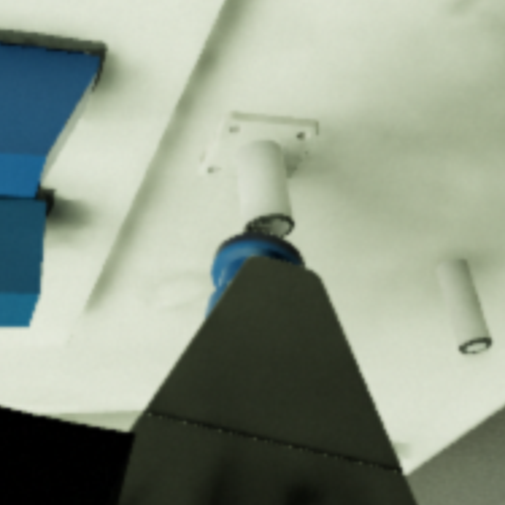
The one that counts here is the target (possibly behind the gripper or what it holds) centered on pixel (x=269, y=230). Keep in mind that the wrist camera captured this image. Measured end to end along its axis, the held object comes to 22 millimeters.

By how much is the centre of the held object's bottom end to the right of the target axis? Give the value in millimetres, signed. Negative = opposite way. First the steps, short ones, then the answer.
Leading end at (259, 263), target at (269, 230)
Gap along the axis ≈ 6.7 mm
Pushed straight on, it lands at (254, 224)
Its miss has a component of 13.7 px to the left
Scale that way ≈ 6.2 px/mm
Offset = 13.7 / 6.2 = 2.2 mm
=> -2.2
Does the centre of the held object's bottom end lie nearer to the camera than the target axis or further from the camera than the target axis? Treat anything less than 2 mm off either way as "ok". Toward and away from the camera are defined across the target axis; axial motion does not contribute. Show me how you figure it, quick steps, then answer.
Leading end at (259, 263), target at (269, 230)
Gap along the axis ≈ 6.7 mm
Pushed straight on, it lands at (254, 224)
Its miss has a component of 8.2 px nearer to the camera
Scale that way ≈ 2.98 px/mm
Offset = 8.2 / 2.98 = 2.8 mm
=> nearer
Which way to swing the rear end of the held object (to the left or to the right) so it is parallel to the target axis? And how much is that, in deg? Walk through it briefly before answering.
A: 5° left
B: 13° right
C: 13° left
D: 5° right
Leading end at (259, 263)
10 mm back along its center line: (251, 316)
If it were straight, that would be at (268, 327)
The difference has a component of 15.0 px to the left
At about 6.91 px/mm, that's 15.0 / 6.91 = 2.2 mm
Its rear end leans asin(2.2 / 10) = 13° that way, so its leading end points to the right
=> B
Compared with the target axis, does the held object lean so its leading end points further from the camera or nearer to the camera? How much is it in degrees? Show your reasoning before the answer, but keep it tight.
If it were straight, the held object would be seen about 65° from end-on
It's seen about 47° from end-on
Its rear end leans 65 - 47 = 18° nearer to the camera, so its leading end points further from the camera
=> further, 18°
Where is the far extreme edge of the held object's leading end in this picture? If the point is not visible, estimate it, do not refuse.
(261, 296)
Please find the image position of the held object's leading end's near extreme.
(258, 229)
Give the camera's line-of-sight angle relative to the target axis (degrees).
63°
